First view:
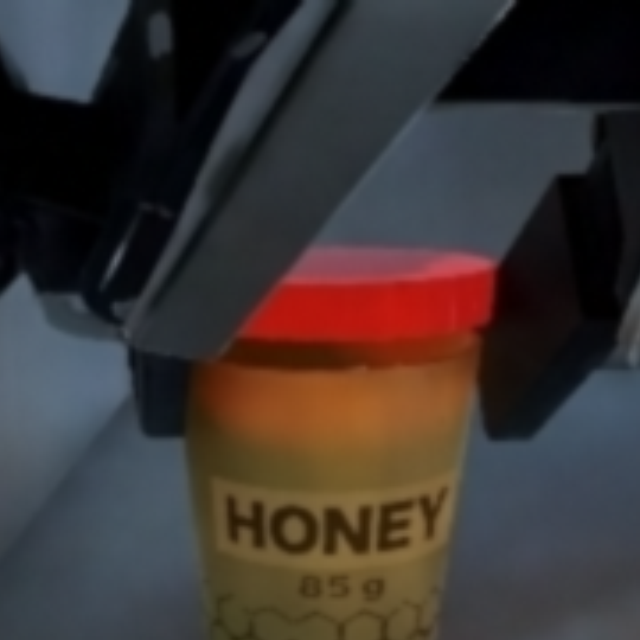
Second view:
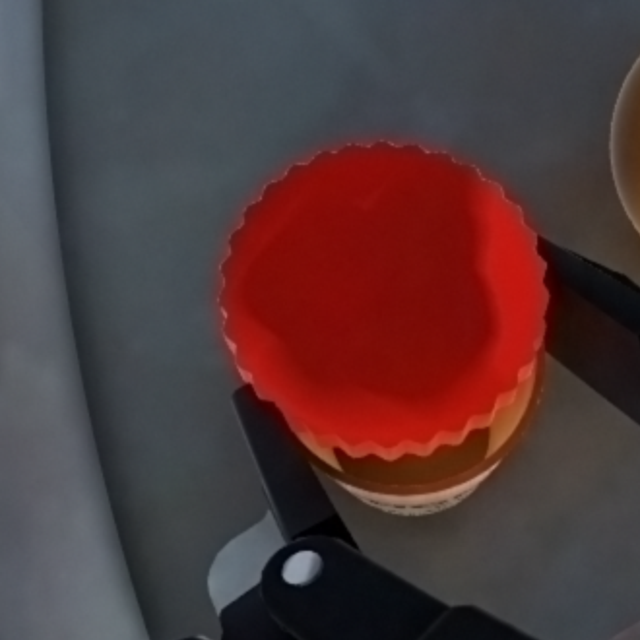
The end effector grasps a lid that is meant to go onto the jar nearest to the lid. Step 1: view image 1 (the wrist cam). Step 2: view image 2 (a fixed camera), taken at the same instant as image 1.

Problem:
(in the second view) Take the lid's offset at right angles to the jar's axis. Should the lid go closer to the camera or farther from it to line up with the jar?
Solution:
Closer

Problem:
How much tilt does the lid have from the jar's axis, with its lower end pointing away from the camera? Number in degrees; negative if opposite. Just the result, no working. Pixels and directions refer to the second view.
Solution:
-2

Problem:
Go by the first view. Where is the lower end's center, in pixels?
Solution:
[324, 313]

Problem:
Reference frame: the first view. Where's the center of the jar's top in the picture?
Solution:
[323, 336]

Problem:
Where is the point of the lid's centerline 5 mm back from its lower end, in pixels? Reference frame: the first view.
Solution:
[325, 280]

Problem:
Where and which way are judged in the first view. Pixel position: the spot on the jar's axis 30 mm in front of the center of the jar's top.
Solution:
[328, 125]

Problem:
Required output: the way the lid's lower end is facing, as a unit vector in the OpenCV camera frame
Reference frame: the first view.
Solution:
[0.03, 0.95, 0.32]

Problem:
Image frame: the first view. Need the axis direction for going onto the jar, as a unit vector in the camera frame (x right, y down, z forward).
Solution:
[0.05, 0.94, 0.34]

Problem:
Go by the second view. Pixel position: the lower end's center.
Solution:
[384, 302]

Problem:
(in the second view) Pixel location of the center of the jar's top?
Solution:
[401, 351]

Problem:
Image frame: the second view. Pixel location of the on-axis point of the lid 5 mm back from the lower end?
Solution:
[383, 289]

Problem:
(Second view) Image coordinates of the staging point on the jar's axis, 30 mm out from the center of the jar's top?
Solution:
[395, 276]

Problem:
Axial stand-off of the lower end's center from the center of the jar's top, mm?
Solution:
2.1 mm

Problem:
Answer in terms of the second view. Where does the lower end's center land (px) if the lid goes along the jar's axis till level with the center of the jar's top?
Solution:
[384, 307]

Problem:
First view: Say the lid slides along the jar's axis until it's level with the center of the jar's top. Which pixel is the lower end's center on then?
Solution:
[323, 326]

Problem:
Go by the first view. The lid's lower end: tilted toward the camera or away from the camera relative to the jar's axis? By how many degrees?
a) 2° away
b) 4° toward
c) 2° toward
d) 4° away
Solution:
c

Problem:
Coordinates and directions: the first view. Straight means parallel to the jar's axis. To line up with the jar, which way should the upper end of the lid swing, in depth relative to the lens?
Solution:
Toward the lens
